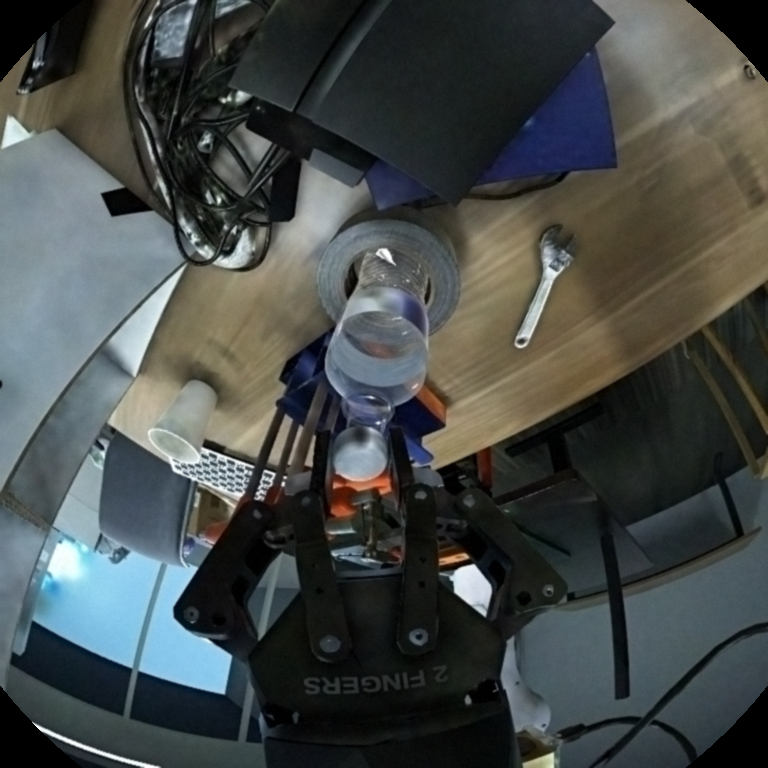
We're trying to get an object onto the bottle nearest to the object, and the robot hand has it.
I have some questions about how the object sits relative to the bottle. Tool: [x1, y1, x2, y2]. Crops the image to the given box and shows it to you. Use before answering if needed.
[290, 400, 410, 520]
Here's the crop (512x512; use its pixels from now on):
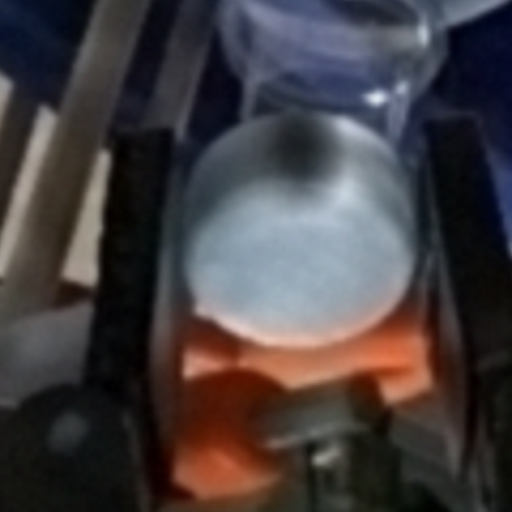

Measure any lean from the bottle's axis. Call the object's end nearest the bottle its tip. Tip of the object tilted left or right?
Left

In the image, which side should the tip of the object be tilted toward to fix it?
Right

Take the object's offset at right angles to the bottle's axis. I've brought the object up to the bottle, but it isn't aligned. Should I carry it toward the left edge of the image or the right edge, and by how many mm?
The right edge, 1 mm

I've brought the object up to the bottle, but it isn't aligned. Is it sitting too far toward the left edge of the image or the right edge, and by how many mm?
The left edge, 1 mm

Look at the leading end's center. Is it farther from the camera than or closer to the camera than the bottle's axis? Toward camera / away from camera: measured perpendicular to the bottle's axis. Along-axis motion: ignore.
closer

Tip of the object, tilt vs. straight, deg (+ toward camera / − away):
-16°

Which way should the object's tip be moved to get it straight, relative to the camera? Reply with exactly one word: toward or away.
toward

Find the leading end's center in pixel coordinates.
(298, 201)

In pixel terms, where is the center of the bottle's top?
(322, 115)

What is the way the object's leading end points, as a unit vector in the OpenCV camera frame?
[-0.09, -0.51, 0.86]

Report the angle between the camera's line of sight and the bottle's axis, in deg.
53°

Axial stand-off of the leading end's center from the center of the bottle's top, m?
0.016 m

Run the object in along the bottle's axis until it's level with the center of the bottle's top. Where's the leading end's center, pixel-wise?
(315, 98)
